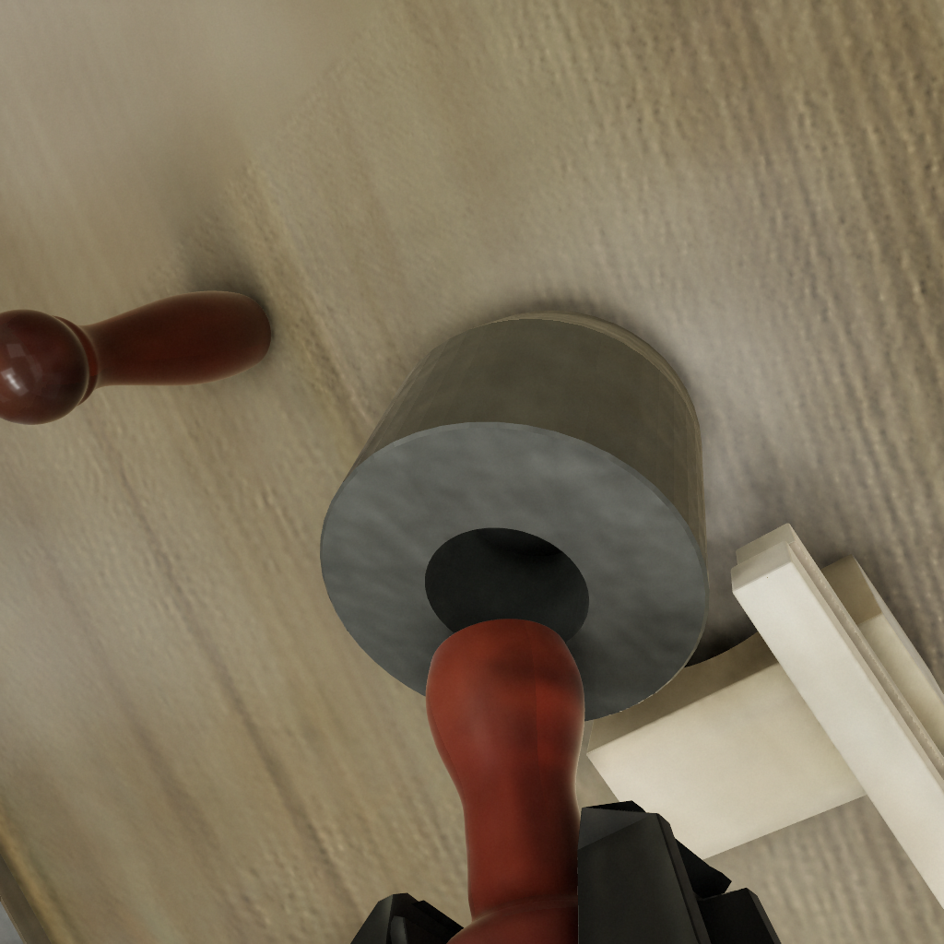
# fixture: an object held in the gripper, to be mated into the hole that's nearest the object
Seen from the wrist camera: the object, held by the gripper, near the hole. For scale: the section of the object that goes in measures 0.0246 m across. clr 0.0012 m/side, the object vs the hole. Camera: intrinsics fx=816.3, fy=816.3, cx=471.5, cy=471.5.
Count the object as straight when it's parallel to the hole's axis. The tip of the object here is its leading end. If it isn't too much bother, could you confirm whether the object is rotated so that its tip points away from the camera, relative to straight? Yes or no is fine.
No

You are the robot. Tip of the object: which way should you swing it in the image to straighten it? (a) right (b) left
a

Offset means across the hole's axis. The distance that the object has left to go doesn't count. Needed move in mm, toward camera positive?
9.0 mm
